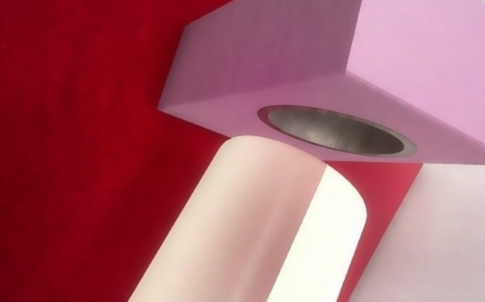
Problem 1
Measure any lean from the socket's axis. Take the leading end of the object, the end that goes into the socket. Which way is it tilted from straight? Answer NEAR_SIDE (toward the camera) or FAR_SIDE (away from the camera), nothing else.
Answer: FAR_SIDE
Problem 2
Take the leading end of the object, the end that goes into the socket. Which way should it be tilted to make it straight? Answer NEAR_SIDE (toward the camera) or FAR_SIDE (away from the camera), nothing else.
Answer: NEAR_SIDE
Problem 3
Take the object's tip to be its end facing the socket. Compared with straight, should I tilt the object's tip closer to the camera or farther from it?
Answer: Closer to the camera.
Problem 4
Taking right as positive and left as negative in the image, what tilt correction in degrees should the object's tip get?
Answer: -11°
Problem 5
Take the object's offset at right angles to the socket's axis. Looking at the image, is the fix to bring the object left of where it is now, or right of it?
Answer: The fix is to bring it right.
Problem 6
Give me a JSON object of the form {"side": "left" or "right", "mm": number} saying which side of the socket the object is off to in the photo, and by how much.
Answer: {"side": "left", "mm": 9.9}
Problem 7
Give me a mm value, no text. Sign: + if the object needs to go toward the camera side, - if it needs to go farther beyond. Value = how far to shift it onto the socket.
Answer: -28.3
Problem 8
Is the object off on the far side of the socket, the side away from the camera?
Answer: No
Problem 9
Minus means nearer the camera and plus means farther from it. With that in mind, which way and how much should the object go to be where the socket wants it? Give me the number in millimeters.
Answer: +28.3 mm
